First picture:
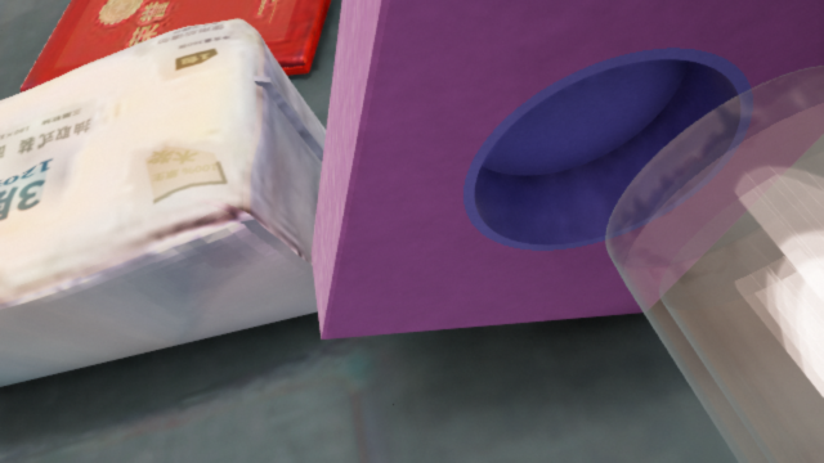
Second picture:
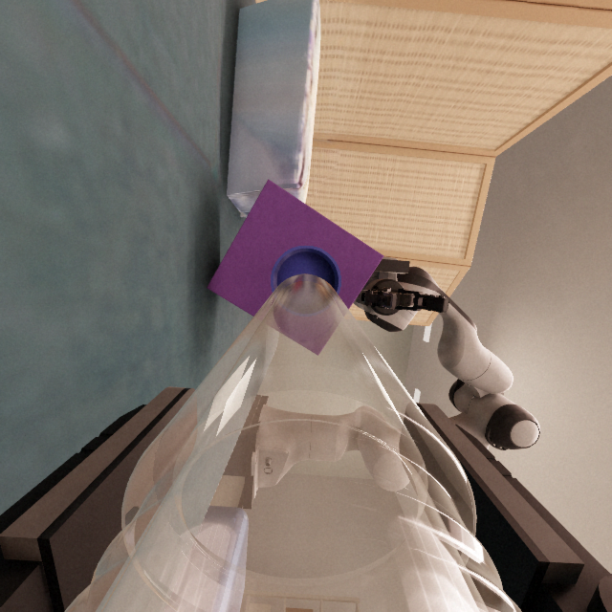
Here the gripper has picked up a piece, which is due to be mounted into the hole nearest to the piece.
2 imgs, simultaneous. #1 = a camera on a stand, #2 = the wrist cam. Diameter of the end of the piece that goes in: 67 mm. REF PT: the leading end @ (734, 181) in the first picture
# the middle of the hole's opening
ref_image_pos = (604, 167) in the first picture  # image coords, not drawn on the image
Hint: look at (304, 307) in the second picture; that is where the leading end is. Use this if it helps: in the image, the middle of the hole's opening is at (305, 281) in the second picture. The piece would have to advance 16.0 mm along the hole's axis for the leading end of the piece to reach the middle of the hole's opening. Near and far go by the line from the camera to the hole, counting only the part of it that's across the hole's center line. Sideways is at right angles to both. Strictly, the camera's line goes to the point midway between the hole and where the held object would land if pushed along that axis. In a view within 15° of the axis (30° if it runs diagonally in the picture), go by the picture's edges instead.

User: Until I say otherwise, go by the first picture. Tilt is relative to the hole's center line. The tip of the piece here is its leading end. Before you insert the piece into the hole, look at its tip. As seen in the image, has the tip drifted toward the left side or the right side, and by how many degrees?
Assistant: The left side, 7 degrees

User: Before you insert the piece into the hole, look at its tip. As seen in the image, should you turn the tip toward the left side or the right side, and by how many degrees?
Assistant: The right side, 7 degrees

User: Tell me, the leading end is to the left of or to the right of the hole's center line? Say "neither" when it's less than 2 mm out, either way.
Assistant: Right
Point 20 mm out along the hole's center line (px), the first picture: (635, 230)
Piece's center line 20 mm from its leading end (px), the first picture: (790, 247)
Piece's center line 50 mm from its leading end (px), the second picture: (304, 325)
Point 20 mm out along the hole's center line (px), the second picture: (306, 281)
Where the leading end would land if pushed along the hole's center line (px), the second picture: (304, 305)
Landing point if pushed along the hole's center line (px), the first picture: (703, 133)
